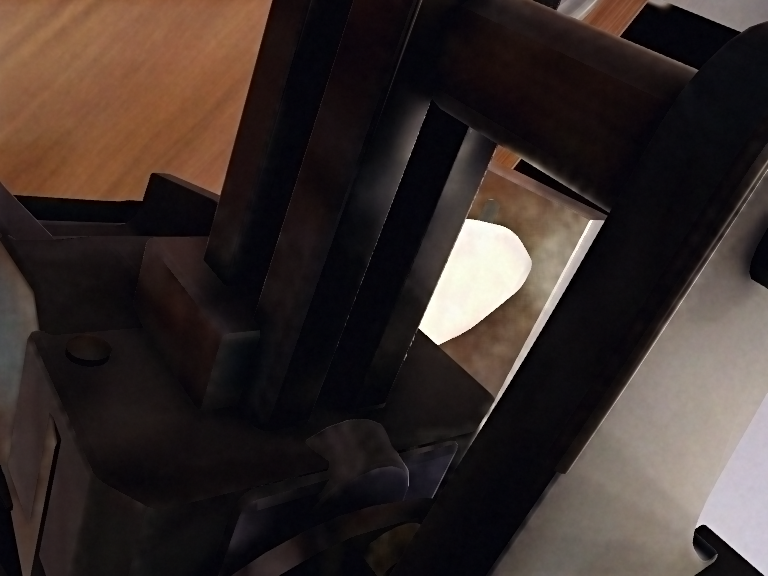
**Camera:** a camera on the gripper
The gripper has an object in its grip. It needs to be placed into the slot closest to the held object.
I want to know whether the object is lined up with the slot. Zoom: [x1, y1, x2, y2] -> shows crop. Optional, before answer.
[400, 90, 690, 380]
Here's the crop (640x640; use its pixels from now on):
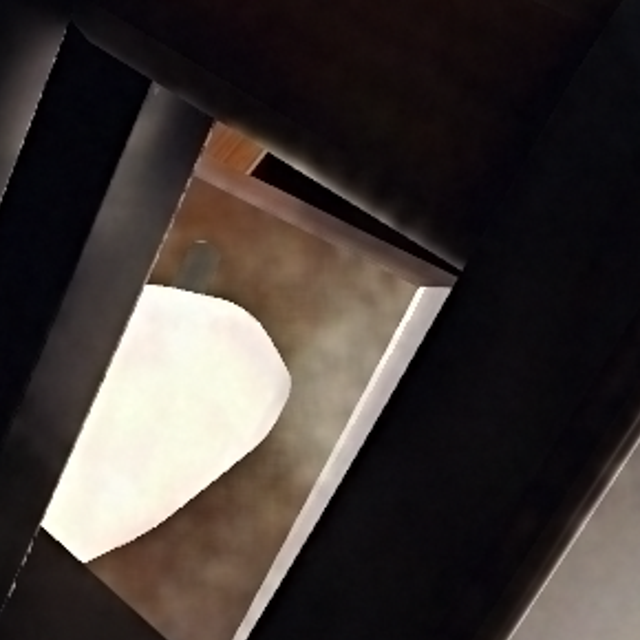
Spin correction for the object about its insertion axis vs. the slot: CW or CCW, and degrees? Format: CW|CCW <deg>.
CW 18
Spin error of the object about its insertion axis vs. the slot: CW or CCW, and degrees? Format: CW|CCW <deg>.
CCW 18
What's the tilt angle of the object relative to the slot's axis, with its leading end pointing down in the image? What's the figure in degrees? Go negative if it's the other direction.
-1
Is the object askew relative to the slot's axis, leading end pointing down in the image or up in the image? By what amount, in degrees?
Up, 1 degree
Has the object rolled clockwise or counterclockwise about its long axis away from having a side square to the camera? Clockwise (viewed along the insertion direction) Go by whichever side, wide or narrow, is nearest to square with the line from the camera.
Clockwise
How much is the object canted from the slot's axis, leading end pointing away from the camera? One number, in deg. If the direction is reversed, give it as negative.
-12
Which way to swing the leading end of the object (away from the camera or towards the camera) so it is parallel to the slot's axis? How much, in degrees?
Away, 12 degrees
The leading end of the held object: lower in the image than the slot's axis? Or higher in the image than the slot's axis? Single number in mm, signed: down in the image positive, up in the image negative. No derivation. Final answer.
+6
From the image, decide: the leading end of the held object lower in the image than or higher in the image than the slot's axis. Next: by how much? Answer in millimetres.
Lower, 6 mm
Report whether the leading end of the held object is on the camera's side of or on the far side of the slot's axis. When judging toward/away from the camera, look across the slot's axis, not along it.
Camera's side
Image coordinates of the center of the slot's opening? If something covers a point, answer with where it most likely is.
[166, 336]
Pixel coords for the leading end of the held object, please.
[285, 387]
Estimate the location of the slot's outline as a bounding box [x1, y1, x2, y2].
[115, 240, 218, 429]
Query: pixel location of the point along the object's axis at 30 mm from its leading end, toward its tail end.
[108, 416]
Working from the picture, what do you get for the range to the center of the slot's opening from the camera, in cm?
16.8 cm
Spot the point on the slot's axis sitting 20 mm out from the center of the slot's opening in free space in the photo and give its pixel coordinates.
[85, 340]
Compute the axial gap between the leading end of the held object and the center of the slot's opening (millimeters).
1 mm
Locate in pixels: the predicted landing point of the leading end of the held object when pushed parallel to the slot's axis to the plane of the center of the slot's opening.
[288, 387]
